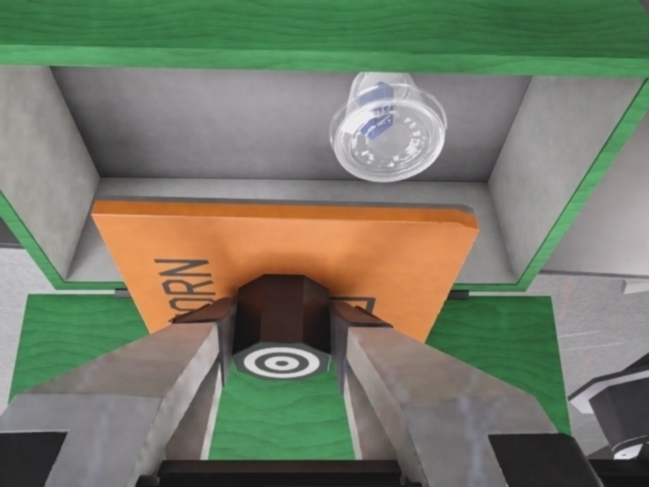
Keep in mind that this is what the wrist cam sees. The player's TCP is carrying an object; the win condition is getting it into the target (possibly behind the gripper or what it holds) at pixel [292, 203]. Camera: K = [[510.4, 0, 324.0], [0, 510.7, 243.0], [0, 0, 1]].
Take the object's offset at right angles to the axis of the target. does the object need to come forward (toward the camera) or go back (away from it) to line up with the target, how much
forward, 2 mm
